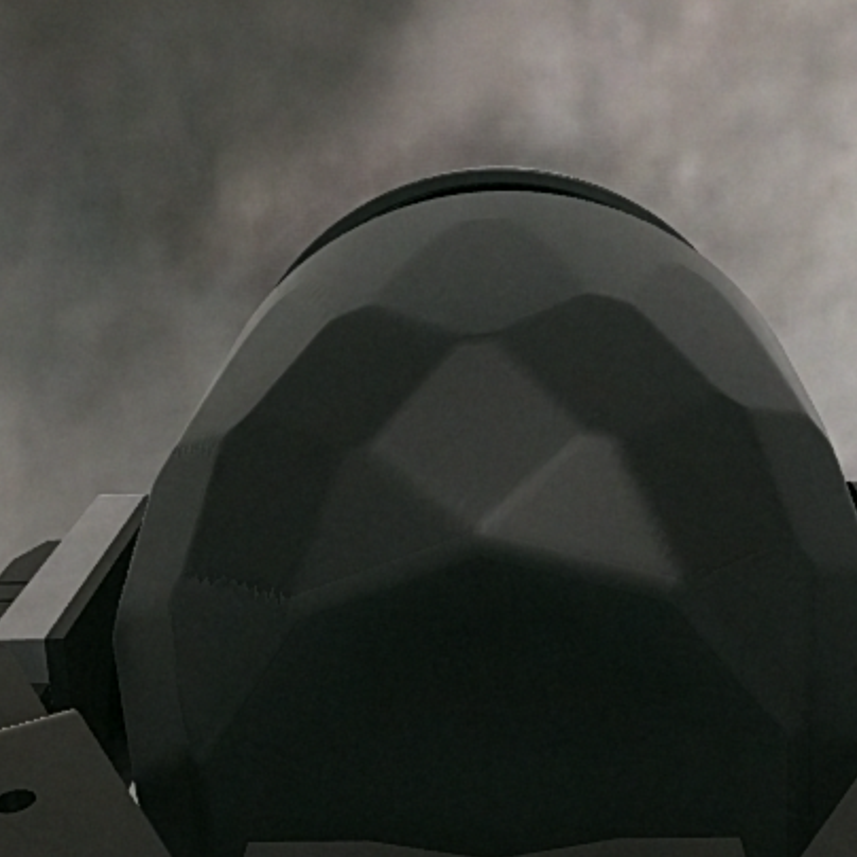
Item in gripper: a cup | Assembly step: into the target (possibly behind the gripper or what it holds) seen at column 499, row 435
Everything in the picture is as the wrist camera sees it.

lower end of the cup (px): x=506, y=496
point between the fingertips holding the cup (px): x=505, y=567
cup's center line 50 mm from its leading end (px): x=502, y=711
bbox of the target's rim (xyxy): [249, 185, 751, 664]
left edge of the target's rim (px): x=248, y=431
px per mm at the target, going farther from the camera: 6.1
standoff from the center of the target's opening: 46 mm
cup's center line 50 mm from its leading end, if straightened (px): x=505, y=696
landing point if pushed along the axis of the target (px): x=506, y=390
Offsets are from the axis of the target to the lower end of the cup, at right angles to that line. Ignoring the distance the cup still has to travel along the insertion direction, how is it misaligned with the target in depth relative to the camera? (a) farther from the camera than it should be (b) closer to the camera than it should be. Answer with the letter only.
b
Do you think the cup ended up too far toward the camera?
Yes
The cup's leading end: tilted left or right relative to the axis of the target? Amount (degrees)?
0°
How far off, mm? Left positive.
-1 mm
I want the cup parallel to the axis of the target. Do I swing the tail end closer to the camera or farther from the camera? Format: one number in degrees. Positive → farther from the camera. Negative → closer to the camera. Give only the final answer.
-2
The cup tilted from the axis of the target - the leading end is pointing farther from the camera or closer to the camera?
closer
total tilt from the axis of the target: 2°
